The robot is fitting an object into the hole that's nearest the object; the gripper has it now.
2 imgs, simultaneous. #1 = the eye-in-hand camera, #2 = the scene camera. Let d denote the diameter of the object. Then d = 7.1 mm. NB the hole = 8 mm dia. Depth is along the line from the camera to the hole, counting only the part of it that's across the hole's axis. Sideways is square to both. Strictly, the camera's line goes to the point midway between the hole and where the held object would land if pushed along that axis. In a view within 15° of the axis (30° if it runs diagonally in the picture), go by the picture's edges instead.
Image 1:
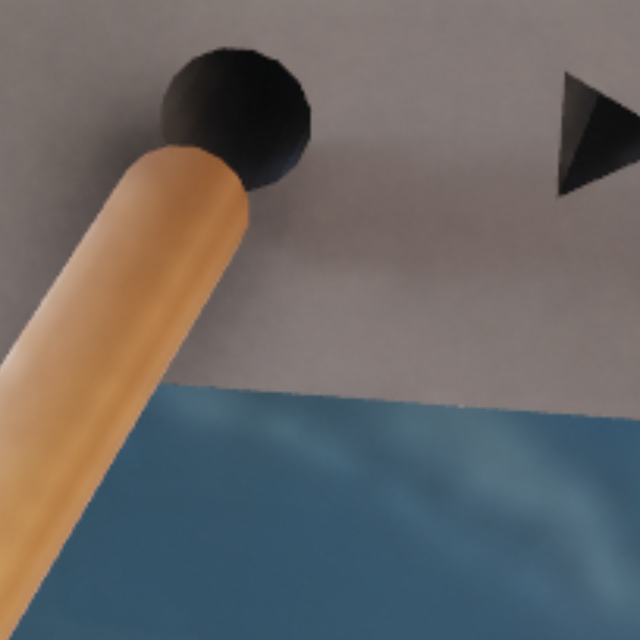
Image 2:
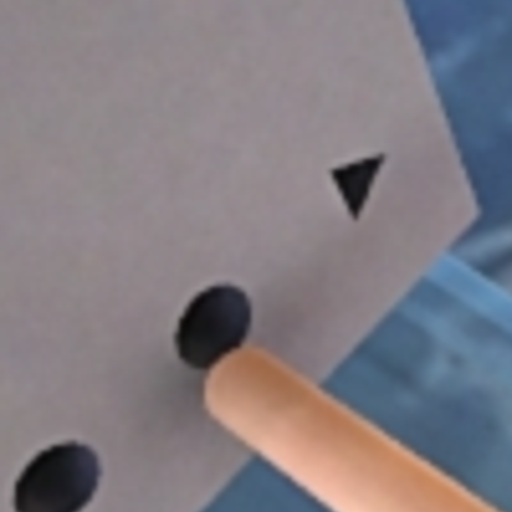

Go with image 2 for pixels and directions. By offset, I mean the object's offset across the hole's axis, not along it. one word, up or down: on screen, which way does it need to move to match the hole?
up

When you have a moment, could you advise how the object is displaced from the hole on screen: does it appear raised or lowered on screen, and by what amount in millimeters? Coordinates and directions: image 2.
Lowered, 2.8 mm

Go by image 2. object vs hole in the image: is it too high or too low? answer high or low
low

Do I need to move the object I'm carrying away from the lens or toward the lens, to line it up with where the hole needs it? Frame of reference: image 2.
I need to move it toward the lens.

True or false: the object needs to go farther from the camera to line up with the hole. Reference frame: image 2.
False
